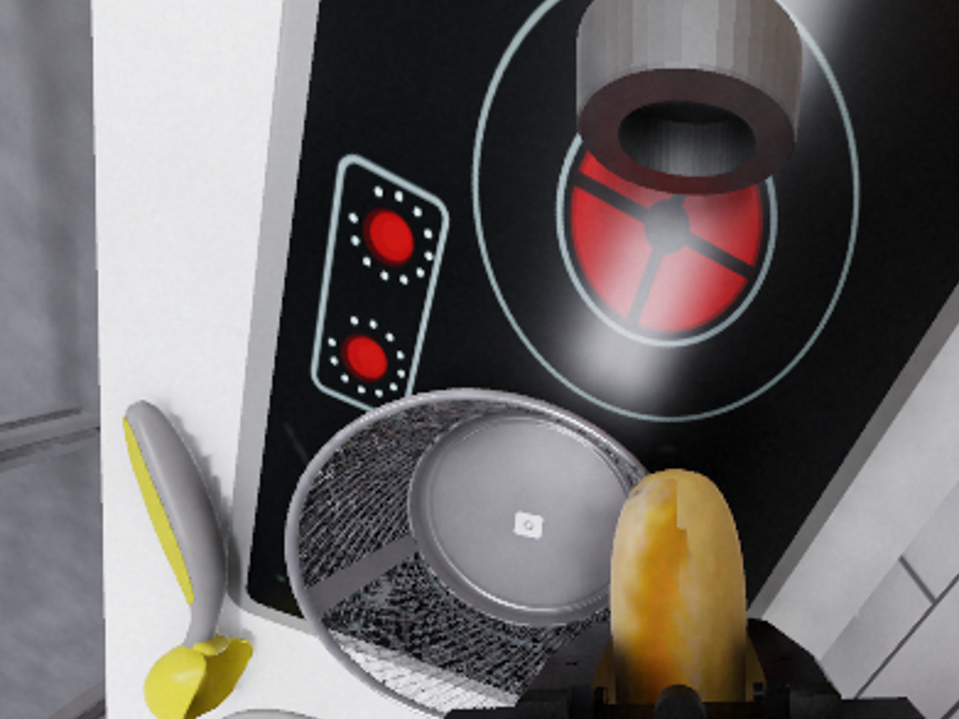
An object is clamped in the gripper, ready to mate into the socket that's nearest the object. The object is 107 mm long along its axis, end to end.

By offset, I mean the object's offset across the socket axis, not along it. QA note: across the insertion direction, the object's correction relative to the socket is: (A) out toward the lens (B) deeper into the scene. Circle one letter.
A

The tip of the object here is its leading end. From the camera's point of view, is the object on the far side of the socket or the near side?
The far side

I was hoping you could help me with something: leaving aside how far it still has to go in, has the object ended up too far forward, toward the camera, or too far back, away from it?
back

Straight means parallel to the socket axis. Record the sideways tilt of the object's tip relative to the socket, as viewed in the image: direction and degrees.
Left, 4°

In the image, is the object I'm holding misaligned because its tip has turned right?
No

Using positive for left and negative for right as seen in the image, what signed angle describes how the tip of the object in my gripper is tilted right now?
4°
